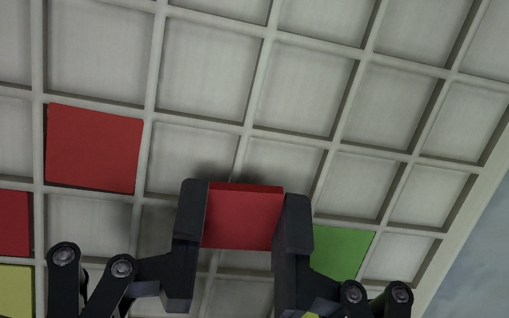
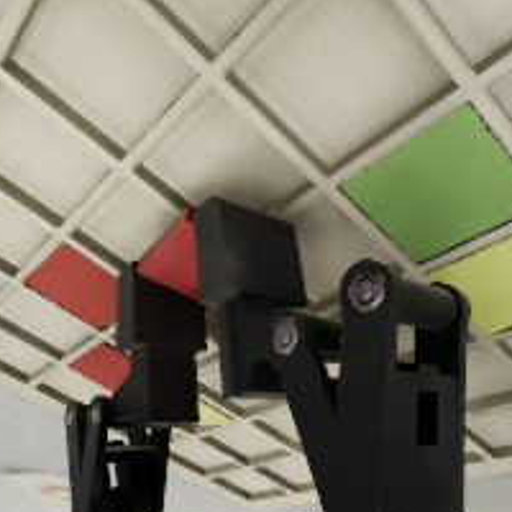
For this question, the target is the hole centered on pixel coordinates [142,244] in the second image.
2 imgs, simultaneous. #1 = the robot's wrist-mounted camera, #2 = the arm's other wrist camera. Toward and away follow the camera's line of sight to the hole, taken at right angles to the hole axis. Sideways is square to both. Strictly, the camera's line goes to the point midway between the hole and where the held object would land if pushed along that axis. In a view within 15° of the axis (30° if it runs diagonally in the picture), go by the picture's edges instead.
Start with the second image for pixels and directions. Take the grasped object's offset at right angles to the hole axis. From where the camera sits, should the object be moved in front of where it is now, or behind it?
behind
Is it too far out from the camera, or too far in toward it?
Too far in toward the camera, 12 mm.
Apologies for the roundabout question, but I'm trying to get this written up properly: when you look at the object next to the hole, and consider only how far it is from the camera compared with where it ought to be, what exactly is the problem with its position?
It's too close to the camera
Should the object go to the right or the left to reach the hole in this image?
The left
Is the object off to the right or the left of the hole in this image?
The right
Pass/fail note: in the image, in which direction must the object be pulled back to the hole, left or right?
Left
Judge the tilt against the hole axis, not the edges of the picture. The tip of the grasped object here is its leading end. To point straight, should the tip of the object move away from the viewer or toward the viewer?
away
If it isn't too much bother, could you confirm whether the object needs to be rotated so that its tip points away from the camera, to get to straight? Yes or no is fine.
Yes
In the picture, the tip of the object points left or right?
left
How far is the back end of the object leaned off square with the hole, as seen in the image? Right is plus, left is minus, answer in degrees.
8°
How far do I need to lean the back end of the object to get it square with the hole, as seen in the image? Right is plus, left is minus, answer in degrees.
-8°
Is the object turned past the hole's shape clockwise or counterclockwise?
counterclockwise
